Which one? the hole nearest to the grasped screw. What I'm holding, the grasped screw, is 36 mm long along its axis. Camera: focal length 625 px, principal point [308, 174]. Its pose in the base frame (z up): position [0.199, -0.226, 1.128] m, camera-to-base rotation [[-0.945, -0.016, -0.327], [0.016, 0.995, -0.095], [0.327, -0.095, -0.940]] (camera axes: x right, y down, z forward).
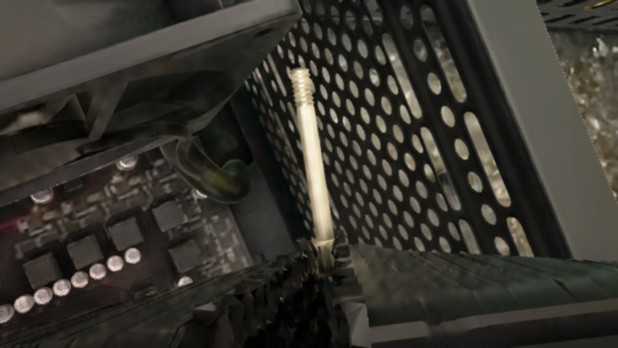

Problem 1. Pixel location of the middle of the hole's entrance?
[263, 32]
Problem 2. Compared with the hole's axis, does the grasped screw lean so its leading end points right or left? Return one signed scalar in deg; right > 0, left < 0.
14
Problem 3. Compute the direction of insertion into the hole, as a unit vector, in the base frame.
[0.40, -0.92, 0.00]
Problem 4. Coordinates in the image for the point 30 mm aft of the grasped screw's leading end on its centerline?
[325, 239]
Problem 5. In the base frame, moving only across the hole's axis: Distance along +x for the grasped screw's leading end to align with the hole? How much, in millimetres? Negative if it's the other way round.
2.2
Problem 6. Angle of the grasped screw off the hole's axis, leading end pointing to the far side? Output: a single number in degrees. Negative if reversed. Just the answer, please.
1
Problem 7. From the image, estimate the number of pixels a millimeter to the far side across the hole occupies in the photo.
1.1
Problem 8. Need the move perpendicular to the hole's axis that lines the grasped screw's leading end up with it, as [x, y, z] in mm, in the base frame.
[2.2, 1.0, -2.5]
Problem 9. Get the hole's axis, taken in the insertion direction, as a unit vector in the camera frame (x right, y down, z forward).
[-0.39, -0.92, -0.04]
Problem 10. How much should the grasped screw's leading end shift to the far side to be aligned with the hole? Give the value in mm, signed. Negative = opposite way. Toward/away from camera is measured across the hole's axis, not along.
1.5
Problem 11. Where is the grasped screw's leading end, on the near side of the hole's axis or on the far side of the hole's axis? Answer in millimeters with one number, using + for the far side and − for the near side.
-1.5
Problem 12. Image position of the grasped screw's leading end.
[299, 68]
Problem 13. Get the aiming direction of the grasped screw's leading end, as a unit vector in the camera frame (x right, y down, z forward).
[-0.15, -0.99, -0.03]
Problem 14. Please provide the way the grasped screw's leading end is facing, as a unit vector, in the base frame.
[0.17, -0.98, 0.08]
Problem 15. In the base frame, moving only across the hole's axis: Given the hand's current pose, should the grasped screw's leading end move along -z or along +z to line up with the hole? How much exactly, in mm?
-z, 2.5 mm
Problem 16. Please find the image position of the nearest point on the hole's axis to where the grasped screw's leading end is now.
[282, 76]
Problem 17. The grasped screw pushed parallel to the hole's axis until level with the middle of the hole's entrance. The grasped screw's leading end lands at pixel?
[279, 23]
